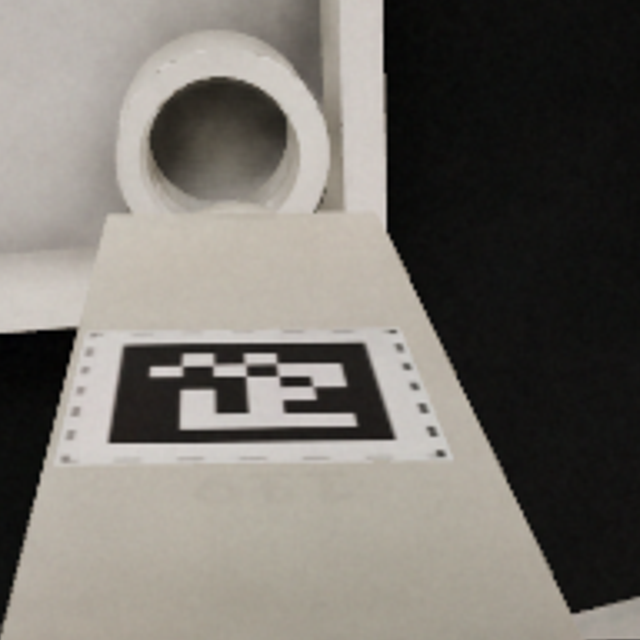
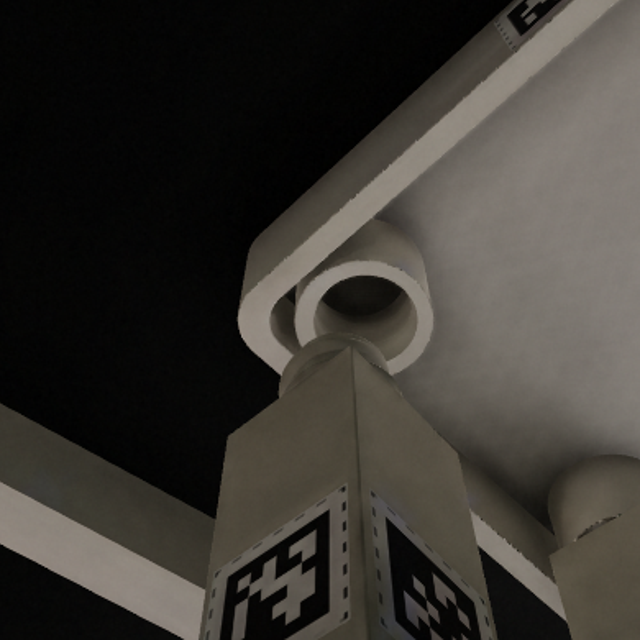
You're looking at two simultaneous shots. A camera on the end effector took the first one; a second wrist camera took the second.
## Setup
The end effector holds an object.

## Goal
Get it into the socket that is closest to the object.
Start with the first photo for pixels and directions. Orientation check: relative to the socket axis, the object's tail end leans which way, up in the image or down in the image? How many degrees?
1 degree down

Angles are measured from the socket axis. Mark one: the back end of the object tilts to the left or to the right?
left

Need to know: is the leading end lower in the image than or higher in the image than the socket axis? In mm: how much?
8.9 mm lower

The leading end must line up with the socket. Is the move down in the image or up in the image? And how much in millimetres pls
8.9 mm up
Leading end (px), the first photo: (236, 274)
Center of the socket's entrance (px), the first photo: (219, 158)
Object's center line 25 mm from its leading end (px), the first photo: (241, 338)
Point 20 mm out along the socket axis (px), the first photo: (225, 187)
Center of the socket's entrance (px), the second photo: (365, 321)
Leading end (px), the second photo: (339, 373)
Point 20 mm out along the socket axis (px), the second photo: (368, 366)
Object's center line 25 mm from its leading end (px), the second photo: (341, 442)
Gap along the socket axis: 32.7 mm
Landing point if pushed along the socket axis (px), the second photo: (338, 298)
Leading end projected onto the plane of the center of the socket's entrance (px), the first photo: (225, 216)
